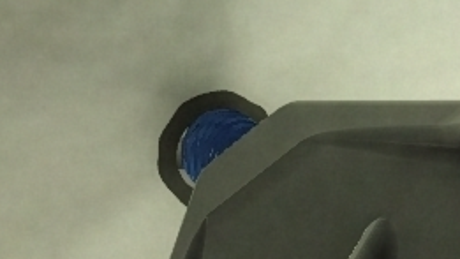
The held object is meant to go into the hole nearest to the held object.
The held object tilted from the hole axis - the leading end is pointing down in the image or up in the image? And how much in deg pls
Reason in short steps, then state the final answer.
Leading end at (218, 147)
10 mm back along its center line: (252, 173)
If it were straight, that would be at (253, 174)
The difference has a component of 1.2 px up in the image
At about 10.25 px/mm, that's 1.2 / 10.25 = 0.1 mm
Its rear end leans asin(0.1 / 10) = 1° that way, so its leading end points down in the image
Final answer: down, 1 degree

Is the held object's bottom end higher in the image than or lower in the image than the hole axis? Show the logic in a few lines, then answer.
Leading end at (218, 147), hole at (218, 153)
Gap along the axis ≈ 5.2 mm
Pushed straight in, it lands at (202, 134)
Its miss has a component of 20.1 px up in the image
Scale that way ≈ 9.53 px/mm
Offset = 20.1 / 9.53 = 2.1 mm
Final answer: higher

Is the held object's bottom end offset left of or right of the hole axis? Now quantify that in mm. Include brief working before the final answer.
Leading end at (218, 147), hole at (218, 153)
Gap along the axis ≈ 5.2 mm
Pushed straight in, it lands at (202, 134)
Its miss has a component of 15.7 px left
Scale that way ≈ 9.48 px/mm
Offset = 15.7 / 9.48 = 1.7 mm
Final answer: left, 1.7 mm
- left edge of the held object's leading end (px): (177, 152)
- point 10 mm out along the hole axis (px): (251, 179)
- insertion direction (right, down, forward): [-0.40, -0.28, 0.87]
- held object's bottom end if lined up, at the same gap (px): (235, 166)
